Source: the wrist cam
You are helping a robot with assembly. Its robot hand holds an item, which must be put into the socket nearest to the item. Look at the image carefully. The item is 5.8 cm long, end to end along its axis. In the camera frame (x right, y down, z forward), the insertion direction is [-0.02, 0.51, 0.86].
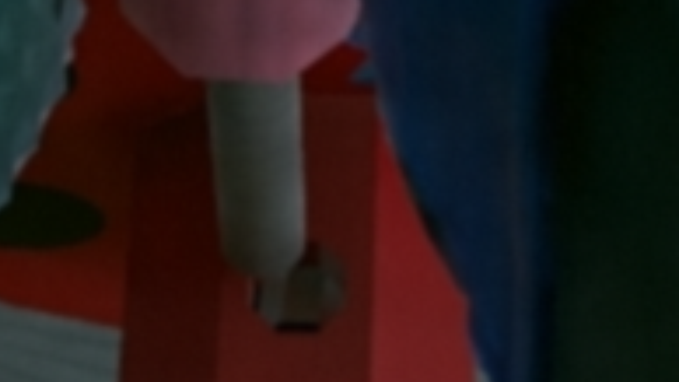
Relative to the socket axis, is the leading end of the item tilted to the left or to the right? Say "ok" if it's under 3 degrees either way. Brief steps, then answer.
Leading end at [263, 255]
20 mm back along its center line: [252, 86]
If it were straight, that would be at [257, 119]
The difference has a component of 4.5 px to the left
At about 18.64 px/mm, that's 4.5 / 18.64 = 0.2 mm
Its tail end leans asin(0.2 / 20) = 1° that way, so its leading end points to the right
Answer: ok
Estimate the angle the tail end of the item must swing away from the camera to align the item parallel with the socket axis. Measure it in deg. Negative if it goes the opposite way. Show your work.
Leading end at [263, 255]
20 mm back along its center line: [252, 86]
If it were straight, that would be at [257, 119]
The difference has a component of 34.2 px further from the camera
At about 17.08 px/mm, that's 34.2 / 17.08 = 2.0 mm
Its tail end leans asin(2.0 / 20) = 6° that way, so its leading end points nearer to the camera
Answer: -6
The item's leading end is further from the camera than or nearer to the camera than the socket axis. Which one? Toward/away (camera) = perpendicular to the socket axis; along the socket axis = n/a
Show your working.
Leading end at [263, 255], socket at [297, 285]
Gap along the axis ≈ 0.9 mm
Pushed straight in, it lands at [264, 260]
Its miss has a component of 26.0 px further from the camera
Scale that way ≈ 15.76 px/mm
Offset = 26.0 / 15.76 = 1.6 mm
Answer: further
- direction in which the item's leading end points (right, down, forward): [-0.01, 0.59, 0.81]
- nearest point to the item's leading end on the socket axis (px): [297, 280]
